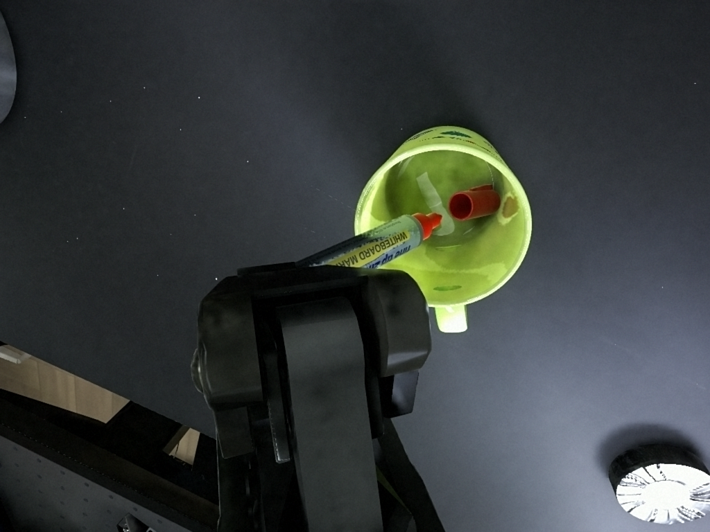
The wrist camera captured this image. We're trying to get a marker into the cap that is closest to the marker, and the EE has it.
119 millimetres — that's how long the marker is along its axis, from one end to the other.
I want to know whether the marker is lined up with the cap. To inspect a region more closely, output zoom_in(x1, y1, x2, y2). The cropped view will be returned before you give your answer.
zoom_in(380, 130, 520, 270)
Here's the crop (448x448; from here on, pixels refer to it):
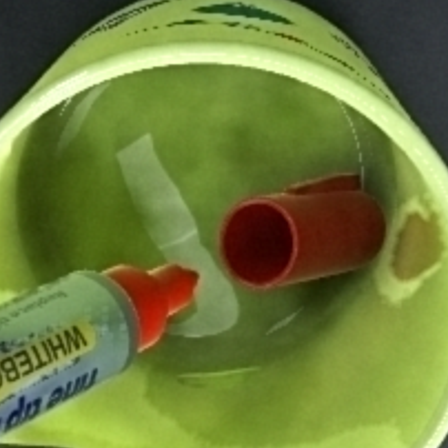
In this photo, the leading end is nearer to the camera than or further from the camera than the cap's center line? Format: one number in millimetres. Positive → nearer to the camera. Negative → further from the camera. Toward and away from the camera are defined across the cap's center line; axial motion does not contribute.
8
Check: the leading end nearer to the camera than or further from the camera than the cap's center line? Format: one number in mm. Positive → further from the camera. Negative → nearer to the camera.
-8
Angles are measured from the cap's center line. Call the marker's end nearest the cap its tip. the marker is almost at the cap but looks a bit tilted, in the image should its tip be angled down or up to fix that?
its tip should be angled down.
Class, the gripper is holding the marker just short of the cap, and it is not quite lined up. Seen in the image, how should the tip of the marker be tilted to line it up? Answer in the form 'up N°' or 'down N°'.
down 10°
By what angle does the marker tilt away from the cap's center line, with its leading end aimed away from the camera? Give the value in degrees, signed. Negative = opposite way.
-2
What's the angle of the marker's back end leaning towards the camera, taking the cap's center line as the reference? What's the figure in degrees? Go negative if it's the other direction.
-2
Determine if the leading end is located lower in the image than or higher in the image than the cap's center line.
Lower
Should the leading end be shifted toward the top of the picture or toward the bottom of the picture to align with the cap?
Up
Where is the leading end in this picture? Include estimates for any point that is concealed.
[196, 275]
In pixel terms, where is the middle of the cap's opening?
[257, 243]
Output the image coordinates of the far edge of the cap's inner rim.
[224, 249]
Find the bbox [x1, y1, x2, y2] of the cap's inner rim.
[224, 203, 292, 282]
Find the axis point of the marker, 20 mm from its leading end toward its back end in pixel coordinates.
[123, 310]
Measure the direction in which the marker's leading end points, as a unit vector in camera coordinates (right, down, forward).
[0.72, -0.36, 0.59]
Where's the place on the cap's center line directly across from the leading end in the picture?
[158, 258]
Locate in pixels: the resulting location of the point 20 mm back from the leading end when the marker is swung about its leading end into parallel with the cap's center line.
[122, 288]
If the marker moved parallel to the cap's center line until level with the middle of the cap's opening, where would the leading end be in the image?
[294, 258]
